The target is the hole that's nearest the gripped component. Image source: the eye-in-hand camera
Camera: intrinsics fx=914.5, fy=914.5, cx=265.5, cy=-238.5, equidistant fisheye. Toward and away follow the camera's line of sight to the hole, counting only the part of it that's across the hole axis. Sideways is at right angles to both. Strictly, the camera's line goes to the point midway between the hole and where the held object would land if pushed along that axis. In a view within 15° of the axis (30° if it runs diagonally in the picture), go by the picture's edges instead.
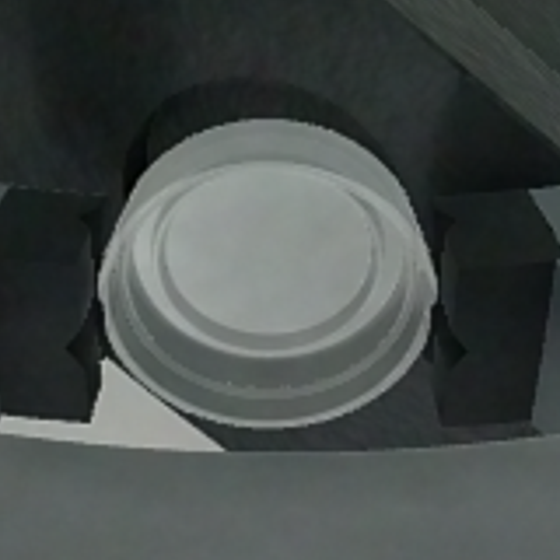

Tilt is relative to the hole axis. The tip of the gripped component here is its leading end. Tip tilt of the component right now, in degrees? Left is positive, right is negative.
+12°
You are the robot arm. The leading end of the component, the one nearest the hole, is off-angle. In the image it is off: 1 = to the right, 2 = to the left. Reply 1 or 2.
2
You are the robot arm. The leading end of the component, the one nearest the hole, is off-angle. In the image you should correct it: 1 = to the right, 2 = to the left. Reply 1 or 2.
1
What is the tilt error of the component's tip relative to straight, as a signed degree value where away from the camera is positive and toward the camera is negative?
+9°
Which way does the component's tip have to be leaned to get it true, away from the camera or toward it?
Toward
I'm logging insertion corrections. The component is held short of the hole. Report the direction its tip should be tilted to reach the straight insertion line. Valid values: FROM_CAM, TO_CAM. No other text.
TO_CAM
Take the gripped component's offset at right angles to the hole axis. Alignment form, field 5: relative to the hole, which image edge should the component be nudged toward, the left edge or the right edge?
Left edge
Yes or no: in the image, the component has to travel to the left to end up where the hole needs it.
Yes
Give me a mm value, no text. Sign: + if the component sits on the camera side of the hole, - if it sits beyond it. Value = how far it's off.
-1.0
